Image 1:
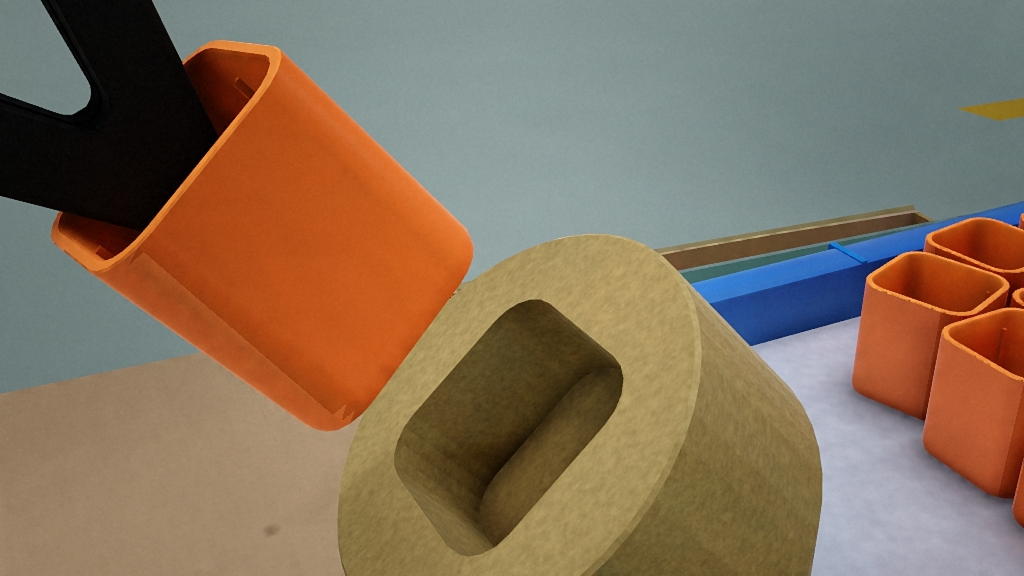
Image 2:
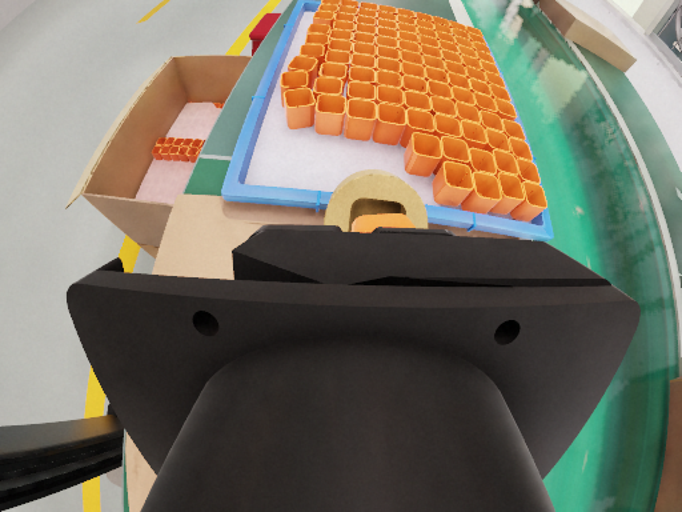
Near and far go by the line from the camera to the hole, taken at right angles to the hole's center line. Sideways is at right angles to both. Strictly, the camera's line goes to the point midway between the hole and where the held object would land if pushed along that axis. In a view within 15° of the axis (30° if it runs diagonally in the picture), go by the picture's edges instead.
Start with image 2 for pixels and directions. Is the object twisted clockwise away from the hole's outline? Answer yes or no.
No

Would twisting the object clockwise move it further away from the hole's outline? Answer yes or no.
No

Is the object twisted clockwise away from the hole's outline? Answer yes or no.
No

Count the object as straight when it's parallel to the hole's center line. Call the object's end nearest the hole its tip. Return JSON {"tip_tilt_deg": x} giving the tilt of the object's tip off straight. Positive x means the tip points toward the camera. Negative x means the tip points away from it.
{"tip_tilt_deg": -2}

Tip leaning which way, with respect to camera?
Away from the camera.
